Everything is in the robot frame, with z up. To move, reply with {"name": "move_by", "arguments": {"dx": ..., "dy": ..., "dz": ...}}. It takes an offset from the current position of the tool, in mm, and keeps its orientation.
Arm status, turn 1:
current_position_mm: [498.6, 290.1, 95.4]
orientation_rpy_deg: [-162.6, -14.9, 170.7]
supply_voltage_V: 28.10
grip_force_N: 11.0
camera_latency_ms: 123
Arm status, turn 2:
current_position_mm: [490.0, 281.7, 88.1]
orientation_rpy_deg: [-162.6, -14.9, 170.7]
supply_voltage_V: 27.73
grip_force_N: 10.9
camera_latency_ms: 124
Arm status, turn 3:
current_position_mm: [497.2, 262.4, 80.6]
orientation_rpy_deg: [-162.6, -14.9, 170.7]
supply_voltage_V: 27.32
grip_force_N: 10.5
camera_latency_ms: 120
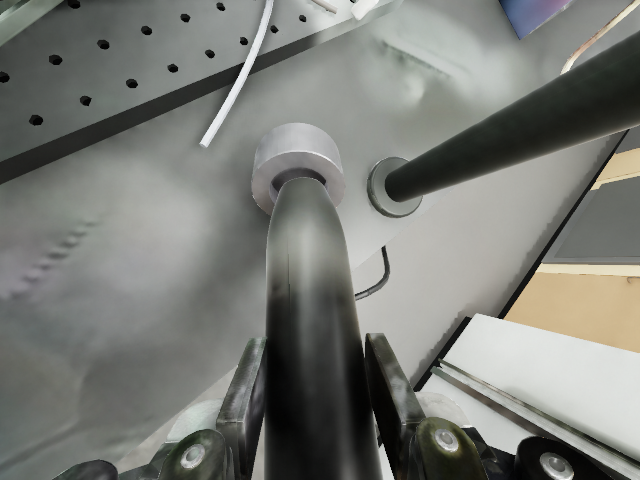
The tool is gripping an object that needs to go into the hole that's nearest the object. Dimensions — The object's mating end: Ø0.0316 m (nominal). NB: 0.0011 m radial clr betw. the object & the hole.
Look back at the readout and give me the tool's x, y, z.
[497.2, 262.4, 80.6]

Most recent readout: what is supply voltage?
27.32 V

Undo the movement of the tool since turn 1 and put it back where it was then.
{"name": "move_by", "arguments": {"dx": 1.4, "dy": 27.7, "dz": 14.8}}

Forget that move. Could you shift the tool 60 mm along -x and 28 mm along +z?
{"name": "move_by", "arguments": {"dx": -60.0, "dy": 0.0, "dz": 28.0}}
